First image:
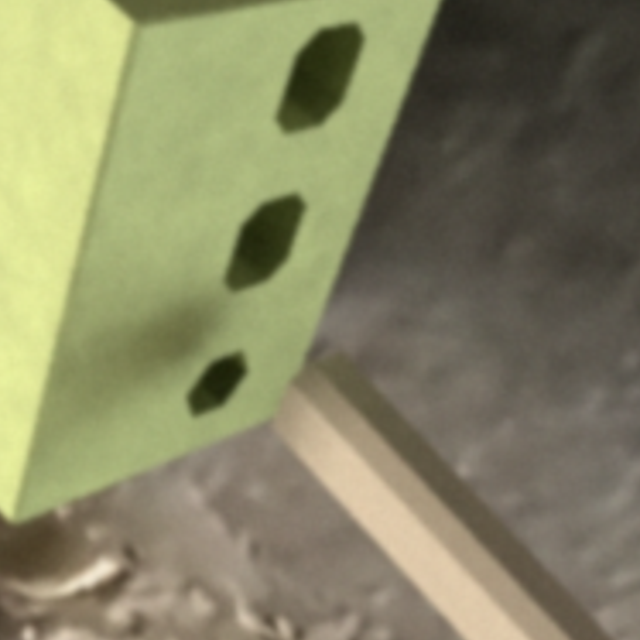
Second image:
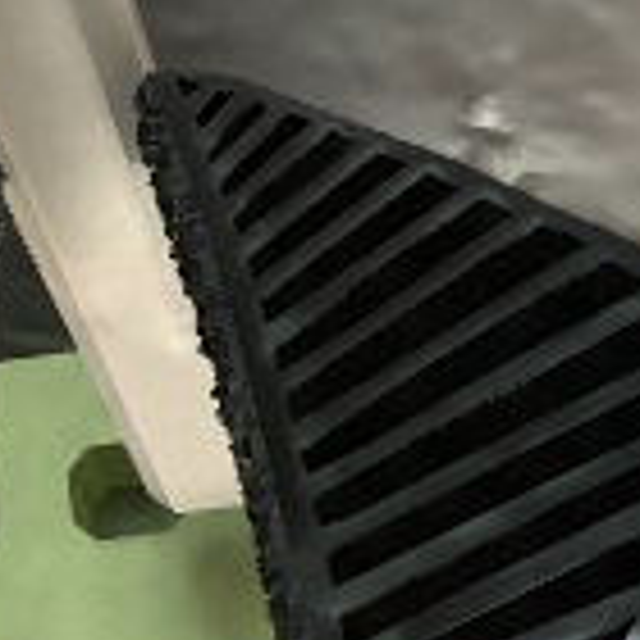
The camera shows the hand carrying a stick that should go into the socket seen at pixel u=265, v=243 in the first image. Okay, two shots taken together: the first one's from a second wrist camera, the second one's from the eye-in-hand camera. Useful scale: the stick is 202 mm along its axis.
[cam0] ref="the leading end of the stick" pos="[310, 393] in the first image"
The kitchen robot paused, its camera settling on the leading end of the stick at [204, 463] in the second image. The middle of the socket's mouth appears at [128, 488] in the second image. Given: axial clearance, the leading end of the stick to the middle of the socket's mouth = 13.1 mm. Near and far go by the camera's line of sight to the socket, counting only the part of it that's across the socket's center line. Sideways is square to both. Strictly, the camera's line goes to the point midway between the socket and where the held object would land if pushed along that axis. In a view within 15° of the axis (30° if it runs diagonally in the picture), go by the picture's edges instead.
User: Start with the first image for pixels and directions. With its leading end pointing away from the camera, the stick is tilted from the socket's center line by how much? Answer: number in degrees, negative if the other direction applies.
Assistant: 2
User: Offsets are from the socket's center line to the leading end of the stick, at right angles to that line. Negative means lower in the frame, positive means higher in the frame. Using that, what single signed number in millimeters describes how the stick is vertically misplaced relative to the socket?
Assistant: -8.2 mm
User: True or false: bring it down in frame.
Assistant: False
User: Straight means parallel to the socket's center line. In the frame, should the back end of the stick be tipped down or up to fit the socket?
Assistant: up
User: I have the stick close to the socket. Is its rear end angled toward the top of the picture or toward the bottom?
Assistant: Bottom
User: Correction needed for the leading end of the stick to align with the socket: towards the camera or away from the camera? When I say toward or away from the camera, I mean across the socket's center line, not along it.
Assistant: towards
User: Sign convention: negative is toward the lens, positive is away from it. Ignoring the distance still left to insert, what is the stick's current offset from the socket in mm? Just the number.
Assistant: 3.5
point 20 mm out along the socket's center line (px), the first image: [400, 366]
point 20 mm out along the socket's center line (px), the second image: [97, 426]
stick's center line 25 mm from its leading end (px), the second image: [179, 398]
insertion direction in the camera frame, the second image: [0.08, 0.35, 0.93]
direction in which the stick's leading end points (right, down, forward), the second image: [0.05, 0.28, 0.96]
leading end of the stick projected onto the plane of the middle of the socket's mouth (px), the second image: [219, 502]
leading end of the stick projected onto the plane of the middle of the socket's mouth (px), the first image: [225, 314]
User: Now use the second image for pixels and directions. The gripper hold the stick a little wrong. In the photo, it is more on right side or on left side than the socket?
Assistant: Right side
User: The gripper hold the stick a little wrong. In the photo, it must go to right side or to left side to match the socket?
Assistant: Left side
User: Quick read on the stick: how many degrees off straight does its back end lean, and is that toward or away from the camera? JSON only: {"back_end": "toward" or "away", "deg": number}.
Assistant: {"back_end": "toward", "deg": 5}
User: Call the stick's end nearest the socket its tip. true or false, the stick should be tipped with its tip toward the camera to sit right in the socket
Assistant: true
